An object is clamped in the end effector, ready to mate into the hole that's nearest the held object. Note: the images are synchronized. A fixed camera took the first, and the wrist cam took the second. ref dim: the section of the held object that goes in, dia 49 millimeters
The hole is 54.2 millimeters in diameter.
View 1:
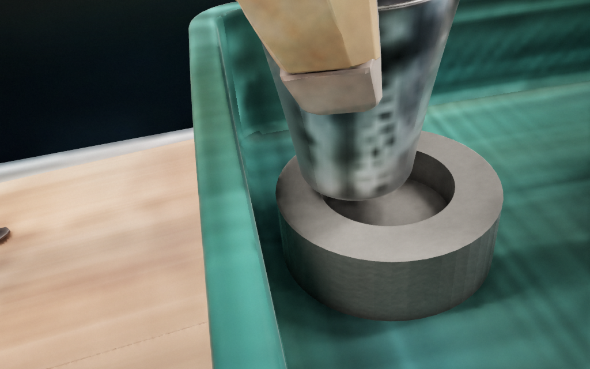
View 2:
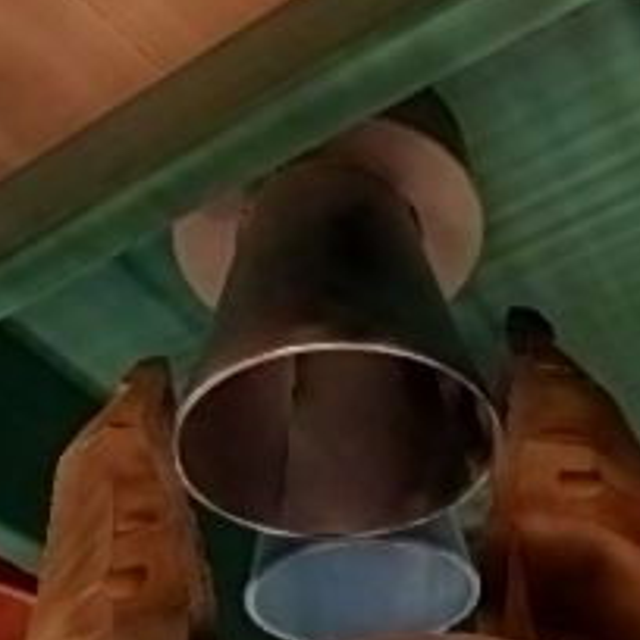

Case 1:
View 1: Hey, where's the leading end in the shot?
[355, 169]

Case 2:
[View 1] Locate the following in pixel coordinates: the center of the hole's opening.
[385, 182]

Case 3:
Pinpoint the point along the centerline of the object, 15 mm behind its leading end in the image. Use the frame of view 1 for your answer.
[355, 137]

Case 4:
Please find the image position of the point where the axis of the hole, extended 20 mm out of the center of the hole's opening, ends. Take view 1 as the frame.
[386, 139]

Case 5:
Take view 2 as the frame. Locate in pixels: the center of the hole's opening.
[329, 244]

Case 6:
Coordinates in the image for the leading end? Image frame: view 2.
[328, 221]

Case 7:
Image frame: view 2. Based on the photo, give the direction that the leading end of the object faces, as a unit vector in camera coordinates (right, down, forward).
[-0.03, -0.69, 0.72]

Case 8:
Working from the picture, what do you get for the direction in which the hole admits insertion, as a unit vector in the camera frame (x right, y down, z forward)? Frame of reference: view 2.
[-0.04, -0.69, 0.72]

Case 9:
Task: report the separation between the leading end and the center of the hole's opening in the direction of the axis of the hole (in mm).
4.6 mm

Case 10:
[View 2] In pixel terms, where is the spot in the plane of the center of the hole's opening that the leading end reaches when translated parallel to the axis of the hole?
[327, 211]

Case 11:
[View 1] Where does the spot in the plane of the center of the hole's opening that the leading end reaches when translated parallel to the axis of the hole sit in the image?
[355, 178]

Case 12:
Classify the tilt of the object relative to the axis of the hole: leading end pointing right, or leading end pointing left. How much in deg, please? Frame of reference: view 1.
0°

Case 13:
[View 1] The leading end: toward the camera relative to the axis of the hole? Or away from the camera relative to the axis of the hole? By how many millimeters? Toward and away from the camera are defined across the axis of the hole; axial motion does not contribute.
Away, 2.7 mm

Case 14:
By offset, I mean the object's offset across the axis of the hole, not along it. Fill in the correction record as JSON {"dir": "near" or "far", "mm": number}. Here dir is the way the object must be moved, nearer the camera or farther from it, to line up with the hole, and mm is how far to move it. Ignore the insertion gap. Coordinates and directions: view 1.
{"dir": "near", "mm": 2.7}

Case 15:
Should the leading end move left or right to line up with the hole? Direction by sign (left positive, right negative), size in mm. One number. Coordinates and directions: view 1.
-12.0

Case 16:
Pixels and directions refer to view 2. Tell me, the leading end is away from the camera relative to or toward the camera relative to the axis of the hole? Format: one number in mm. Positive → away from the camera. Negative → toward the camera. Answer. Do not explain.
-12.4
